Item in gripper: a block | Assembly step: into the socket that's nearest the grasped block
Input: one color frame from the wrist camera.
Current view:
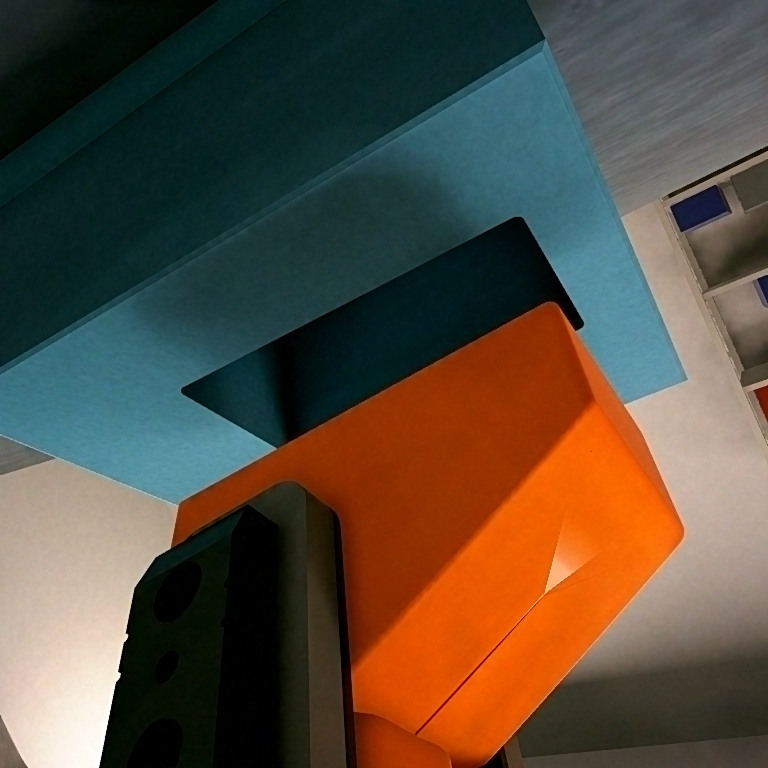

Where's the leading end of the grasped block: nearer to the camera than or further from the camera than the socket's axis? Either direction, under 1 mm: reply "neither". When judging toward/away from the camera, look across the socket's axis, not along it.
Nearer

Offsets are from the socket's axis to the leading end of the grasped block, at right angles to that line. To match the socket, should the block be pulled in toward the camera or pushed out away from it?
Pushed out

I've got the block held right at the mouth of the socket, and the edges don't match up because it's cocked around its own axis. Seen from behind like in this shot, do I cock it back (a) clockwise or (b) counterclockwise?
a

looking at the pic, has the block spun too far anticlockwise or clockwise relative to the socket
anticlockwise

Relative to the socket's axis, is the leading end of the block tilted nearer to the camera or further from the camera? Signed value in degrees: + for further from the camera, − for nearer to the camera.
+13

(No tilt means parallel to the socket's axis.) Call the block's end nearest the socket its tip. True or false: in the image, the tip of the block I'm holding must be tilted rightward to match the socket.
False

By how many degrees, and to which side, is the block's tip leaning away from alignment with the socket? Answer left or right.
3 degrees, right

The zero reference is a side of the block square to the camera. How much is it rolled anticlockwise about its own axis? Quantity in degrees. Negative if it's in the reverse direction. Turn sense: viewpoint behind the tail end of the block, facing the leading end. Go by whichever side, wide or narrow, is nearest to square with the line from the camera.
+30
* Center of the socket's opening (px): [382, 358]
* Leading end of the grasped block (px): [404, 469]
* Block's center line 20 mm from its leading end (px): [416, 588]
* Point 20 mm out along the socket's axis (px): [400, 457]
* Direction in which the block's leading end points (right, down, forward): [-0.06, -0.68, 0.73]
